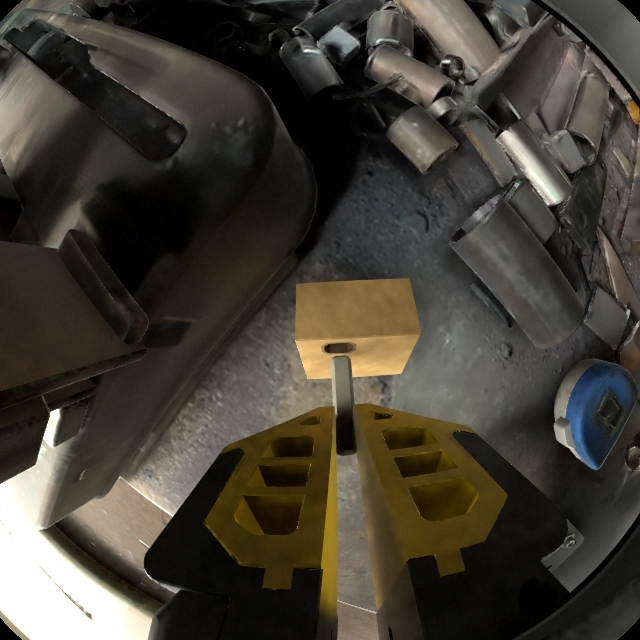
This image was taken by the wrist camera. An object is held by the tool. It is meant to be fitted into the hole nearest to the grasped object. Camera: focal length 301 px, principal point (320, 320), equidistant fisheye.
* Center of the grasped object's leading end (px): (340, 357)
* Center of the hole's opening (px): (338, 348)
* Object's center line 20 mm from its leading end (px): (344, 411)
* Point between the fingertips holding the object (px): (344, 418)
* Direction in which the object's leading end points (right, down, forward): [-0.03, -0.84, 0.54]
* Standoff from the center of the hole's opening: 3 mm
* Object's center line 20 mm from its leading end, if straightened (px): (343, 411)
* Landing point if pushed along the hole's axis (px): (340, 350)
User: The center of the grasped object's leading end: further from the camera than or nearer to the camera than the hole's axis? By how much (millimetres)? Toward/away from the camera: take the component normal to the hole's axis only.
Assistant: Further, 2 mm
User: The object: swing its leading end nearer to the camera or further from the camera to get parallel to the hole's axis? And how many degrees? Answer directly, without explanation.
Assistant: Nearer, 2°
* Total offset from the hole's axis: 2 mm
